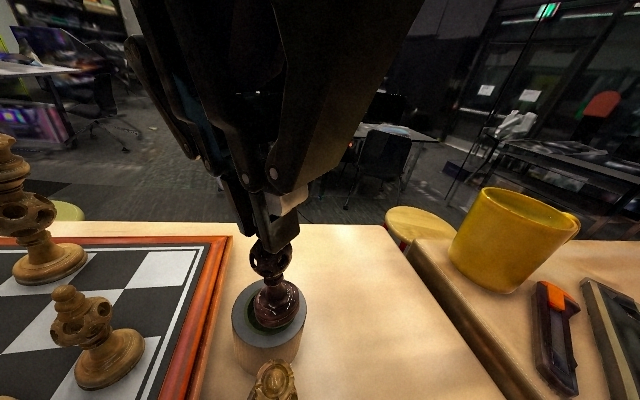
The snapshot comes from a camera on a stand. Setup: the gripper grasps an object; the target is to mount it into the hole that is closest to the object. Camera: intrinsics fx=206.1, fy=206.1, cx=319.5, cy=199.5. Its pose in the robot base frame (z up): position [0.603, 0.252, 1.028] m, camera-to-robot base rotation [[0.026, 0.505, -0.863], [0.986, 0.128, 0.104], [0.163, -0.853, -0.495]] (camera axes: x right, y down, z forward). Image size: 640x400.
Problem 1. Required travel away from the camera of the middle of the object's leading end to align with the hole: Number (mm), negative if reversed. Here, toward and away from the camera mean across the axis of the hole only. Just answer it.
3.1
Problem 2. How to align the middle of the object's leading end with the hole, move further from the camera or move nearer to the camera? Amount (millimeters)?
3.1 mm further
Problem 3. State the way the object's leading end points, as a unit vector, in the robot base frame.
[0.09, 0.17, -0.98]
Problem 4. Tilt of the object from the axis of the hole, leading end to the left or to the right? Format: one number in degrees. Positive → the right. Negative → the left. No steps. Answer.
9.5
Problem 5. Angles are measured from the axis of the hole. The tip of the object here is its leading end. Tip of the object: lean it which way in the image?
Left
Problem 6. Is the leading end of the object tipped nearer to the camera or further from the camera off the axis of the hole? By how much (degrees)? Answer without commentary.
6.1° nearer
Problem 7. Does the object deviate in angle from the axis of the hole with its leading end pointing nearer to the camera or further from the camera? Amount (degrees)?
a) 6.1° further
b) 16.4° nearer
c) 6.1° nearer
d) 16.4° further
c
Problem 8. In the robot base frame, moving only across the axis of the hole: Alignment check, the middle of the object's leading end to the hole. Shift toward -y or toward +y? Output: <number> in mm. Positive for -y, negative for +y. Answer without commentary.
4.9
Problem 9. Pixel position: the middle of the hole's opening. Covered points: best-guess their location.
(270, 307)
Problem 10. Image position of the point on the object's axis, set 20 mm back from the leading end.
(274, 285)
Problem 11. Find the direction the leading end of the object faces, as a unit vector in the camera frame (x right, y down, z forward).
[0.01, 0.91, 0.43]
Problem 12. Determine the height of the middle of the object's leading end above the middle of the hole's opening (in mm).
5.7
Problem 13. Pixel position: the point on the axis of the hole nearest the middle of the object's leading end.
(271, 302)
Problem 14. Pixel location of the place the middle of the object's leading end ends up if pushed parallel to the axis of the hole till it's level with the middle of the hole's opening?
(277, 311)
